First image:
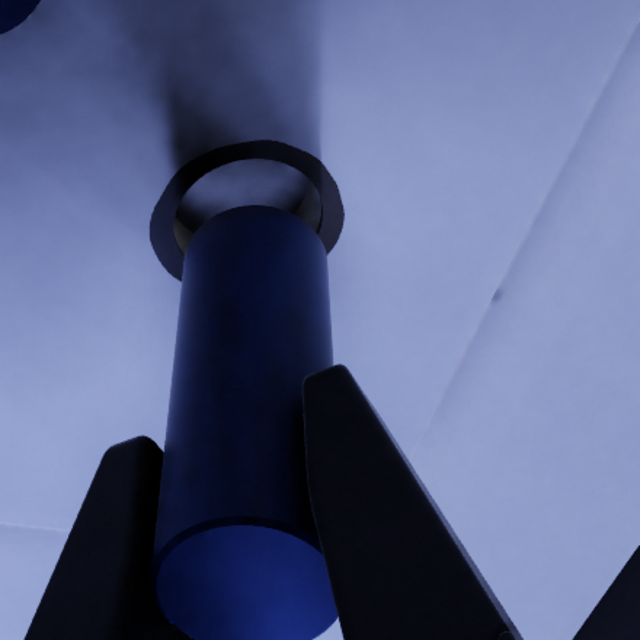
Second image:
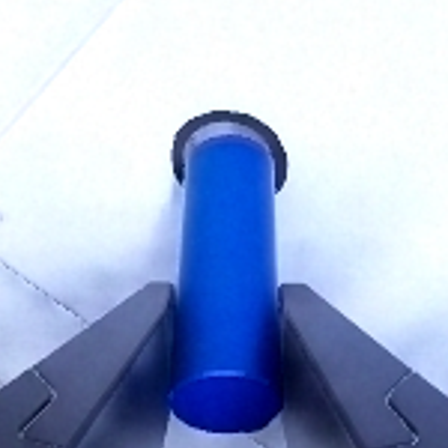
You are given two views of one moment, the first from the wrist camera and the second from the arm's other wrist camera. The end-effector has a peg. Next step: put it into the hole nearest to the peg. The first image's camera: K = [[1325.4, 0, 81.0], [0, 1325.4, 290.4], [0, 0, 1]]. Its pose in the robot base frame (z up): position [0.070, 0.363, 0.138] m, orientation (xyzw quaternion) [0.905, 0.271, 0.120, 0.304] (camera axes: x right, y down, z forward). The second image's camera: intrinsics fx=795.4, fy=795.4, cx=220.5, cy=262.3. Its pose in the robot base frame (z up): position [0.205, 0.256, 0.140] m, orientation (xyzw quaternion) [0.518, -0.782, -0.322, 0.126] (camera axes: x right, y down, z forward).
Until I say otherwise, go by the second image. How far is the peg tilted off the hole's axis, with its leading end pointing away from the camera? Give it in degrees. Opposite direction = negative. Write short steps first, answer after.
If it were straight, the peg would be seen about 34° from end-on
It's seen about 41° from end-on
Its back end leans 41 - 34 = 7° farther from the camera, so its leading end points closer to the camera
Answer: -7
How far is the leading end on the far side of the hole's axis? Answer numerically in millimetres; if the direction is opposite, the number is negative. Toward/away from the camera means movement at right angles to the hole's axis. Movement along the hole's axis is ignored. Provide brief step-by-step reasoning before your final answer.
The second image: leading end at x=229, y=167, hole at x=227, y=162
The first image: leading end at x=255, y=264, hole at x=248, y=222
Let g be the gap along the axis, d the offset away from the second image's camera, and s the offset to the right in the second image
s ≈ 0.5 mm
In the second image it looks 0.9 mm out along the axis: 0.55 g + 0.84 d = 0.9
In the first image it looks 4.8 mm out along the axis: 0.6 g - 0.8 d + 0.04 s = 4.8
Solving: g = 5.0 mm, d = -2.2 mm
Answer: -2.2
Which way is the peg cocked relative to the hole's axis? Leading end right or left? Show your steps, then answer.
Leading end at x=229, y=167
30 mm back along its center line: x=228, y=297
If it were straight, that would be at x=204, y=276
The difference has a component of 29.3 px right
At about 6.56 px/mm, that's 29.3 / 6.56 = 4.5 mm
Its back end leans asin(4.5 / 30) = 9° that way, so its leading end points left
Answer: Left
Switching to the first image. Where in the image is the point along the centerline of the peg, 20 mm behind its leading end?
x=251, y=372
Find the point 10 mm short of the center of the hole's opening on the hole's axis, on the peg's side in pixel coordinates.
x=262, y=275
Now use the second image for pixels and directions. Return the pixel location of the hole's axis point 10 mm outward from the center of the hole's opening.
x=220, y=193
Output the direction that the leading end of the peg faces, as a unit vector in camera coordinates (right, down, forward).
[0.01, -0.75, 0.67]
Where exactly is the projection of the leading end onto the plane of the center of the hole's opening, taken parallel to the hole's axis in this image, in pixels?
x=233, y=153
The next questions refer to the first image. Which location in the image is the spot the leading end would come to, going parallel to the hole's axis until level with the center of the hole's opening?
x=248, y=238
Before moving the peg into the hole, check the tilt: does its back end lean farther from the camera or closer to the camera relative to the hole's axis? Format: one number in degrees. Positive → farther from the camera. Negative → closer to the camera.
-7
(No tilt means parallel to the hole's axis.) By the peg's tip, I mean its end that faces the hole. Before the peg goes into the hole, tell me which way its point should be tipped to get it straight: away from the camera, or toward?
Toward
